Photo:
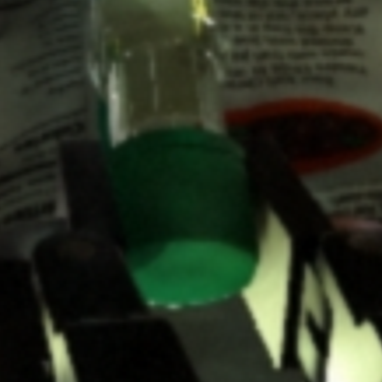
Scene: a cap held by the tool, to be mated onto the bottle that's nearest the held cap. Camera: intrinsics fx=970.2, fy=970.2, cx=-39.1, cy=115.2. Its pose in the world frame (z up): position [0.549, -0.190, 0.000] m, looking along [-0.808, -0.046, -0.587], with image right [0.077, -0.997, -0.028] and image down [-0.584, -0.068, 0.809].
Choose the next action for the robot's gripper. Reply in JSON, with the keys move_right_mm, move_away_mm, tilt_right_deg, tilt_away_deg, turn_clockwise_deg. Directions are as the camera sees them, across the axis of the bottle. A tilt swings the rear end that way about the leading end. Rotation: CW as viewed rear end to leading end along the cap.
{"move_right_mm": 0.1, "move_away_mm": 6.9, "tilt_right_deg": 0, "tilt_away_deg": 0, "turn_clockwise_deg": 0}

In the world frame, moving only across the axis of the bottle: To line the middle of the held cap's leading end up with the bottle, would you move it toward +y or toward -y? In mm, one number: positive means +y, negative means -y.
-2.2

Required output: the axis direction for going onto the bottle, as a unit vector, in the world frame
[0.00, 0.00, -1.00]

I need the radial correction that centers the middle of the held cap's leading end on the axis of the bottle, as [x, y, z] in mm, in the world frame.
[-6.5, -2.2, 0.0]
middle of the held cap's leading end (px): x=171, y=168
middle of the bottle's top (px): x=168, y=145
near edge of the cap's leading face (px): x=166, y=127
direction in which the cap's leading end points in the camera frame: [0.02, -0.81, 0.59]
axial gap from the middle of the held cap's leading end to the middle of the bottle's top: 9.1 mm
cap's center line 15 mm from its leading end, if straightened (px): x=180, y=247
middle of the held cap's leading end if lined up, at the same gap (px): x=174, y=189
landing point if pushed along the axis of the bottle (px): x=166, y=124
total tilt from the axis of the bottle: 0 degrees
